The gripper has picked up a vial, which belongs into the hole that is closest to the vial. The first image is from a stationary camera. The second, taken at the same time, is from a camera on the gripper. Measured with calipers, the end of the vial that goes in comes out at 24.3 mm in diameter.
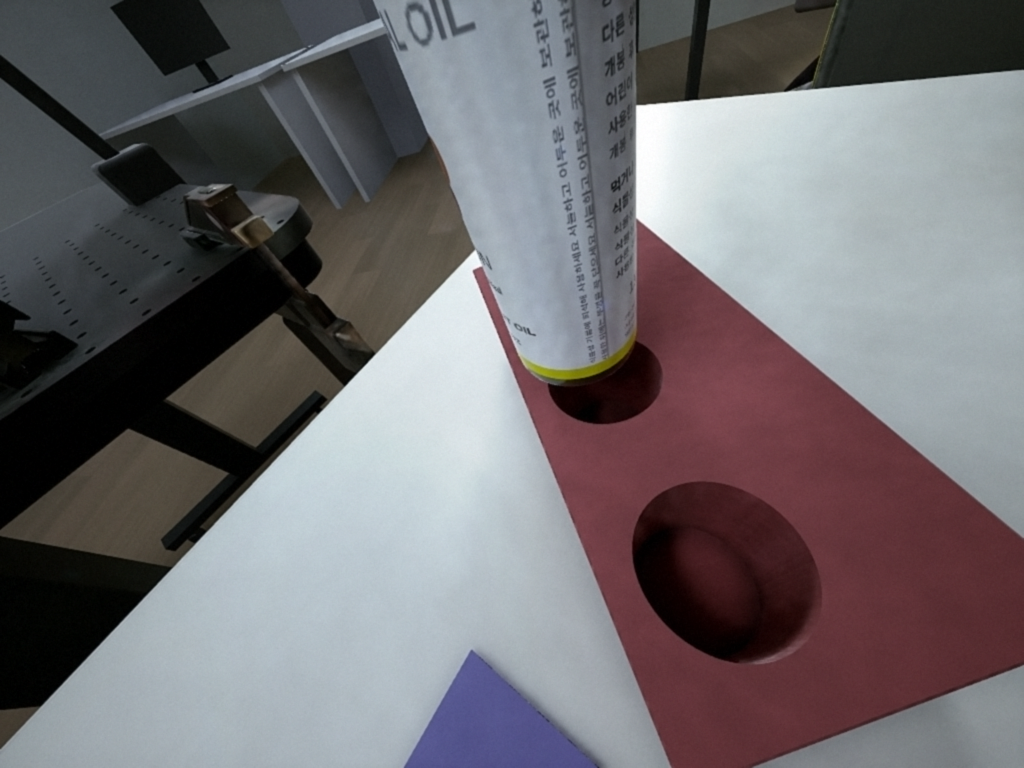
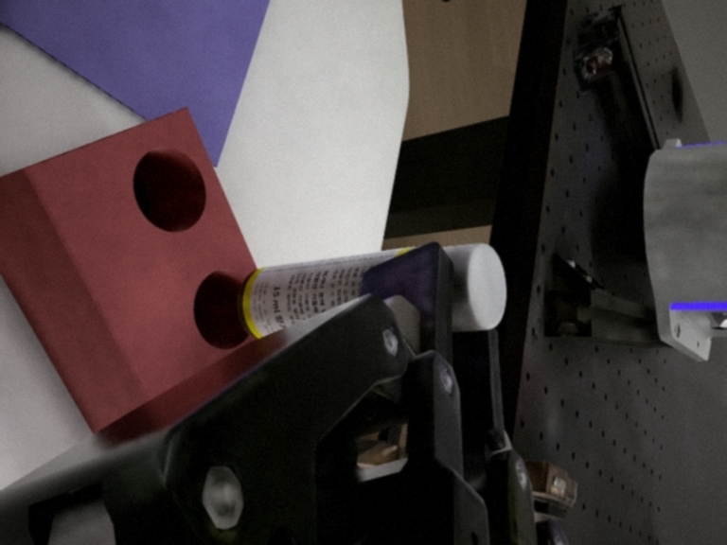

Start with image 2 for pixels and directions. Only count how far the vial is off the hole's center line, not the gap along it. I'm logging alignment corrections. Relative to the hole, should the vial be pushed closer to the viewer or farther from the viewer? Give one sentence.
It should be pushed closer to the viewer.
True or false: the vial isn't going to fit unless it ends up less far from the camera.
True
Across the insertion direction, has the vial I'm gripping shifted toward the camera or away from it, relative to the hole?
It has shifted away from the camera.
